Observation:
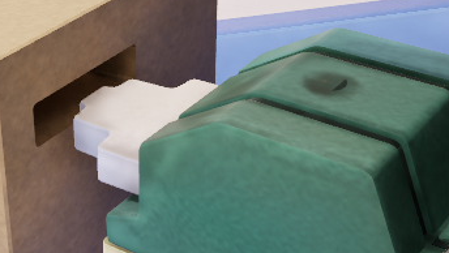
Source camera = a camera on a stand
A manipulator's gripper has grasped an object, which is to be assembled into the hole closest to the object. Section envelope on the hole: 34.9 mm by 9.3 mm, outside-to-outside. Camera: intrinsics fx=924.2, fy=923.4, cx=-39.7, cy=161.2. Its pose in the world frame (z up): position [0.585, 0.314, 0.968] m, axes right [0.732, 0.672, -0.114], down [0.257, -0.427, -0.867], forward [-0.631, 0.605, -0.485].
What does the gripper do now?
Tilt the object's tail end 2° up in the image, pivoting on its leading end. Shift the object 2.9 mm up in the image and 0.7 mm closer to the camera. Then push it straight in.
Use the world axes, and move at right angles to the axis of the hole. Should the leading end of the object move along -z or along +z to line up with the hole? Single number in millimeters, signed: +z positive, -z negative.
2.8
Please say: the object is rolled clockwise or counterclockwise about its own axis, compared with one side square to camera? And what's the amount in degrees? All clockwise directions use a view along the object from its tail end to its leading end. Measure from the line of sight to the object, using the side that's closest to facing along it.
34° counterclockwise
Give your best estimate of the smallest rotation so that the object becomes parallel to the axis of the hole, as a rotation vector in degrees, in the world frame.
[0, -2, 1]
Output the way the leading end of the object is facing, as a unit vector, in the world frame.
[-1.00, 0.02, 0.04]
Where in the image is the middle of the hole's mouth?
(88, 93)
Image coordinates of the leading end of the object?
(91, 108)
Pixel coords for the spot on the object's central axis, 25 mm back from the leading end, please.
(200, 144)
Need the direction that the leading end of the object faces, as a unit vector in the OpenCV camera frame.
[-0.72, -0.30, 0.62]
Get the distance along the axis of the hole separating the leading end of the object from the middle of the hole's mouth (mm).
1.3
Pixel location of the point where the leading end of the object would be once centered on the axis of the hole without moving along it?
(93, 94)
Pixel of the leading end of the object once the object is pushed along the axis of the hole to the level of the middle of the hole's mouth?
(85, 107)
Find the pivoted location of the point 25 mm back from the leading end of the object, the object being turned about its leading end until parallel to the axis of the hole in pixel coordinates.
(201, 138)
